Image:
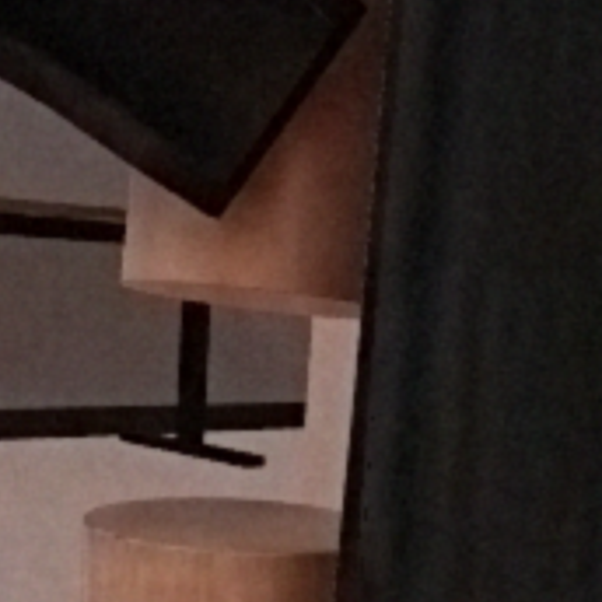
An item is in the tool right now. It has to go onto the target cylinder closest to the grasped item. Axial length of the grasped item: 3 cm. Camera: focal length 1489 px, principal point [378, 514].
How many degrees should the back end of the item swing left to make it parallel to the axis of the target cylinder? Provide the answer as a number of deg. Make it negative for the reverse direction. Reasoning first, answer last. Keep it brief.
Bottom at [271, 302]
10 mm back along its center line: [283, 197]
If it were straight, that would be at [277, 195]
The difference has a component of 5.6 px right
At about 10.58 px/mm, that's 5.6 / 10.58 = 0.5 mm
Its back end leans asin(0.5 / 10) = 3° that way, so its bottom points left
So: 3
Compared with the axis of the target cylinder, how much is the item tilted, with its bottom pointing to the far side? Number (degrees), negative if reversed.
-5
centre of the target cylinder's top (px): [238, 522]
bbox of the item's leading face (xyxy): [120, 280, 420, 321]
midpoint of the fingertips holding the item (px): [336, 136]
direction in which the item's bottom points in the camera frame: [-0.11, 0.99, 0.06]
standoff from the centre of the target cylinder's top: 20.8 mm
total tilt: 6°
